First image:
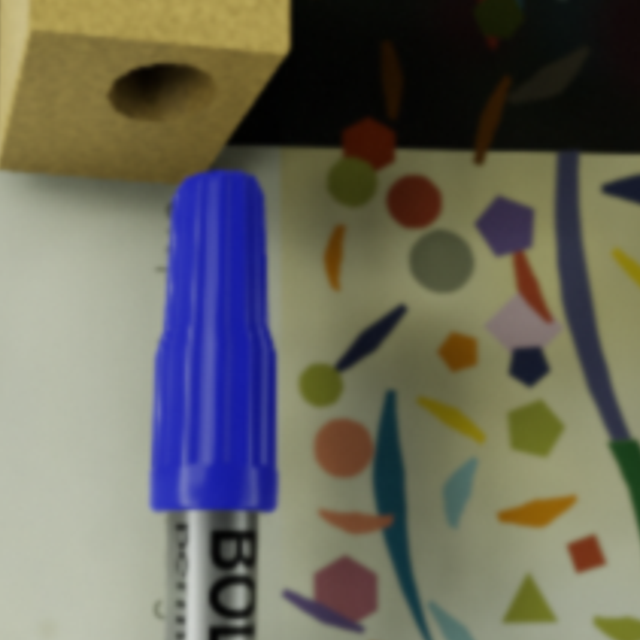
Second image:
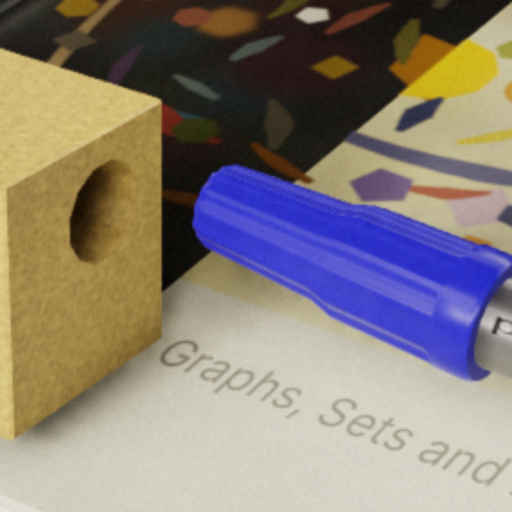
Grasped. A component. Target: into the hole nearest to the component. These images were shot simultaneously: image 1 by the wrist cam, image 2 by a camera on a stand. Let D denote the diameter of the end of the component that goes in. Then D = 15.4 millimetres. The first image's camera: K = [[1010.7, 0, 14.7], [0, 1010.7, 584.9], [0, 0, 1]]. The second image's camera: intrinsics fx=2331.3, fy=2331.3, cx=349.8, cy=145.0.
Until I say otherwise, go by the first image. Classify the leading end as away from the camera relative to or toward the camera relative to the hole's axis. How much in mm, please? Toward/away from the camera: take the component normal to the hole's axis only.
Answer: toward, 0.4 mm
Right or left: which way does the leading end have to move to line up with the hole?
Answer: left
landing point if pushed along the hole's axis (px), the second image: (136, 175)
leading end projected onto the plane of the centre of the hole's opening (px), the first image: (219, 88)
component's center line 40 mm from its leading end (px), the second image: (438, 296)
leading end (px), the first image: (218, 184)
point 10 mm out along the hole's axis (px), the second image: (155, 230)
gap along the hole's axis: 15.1 mm
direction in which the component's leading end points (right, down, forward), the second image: [-0.84, -0.34, 0.42]
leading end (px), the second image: (214, 202)
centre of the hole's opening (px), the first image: (161, 93)
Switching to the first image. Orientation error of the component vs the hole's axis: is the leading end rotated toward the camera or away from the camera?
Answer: toward
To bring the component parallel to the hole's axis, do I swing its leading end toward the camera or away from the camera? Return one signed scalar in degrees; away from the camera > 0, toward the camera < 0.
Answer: 5
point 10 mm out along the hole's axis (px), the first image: (161, 156)
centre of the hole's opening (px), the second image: (103, 211)
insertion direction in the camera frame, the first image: [0.02, -1.00, 0.06]
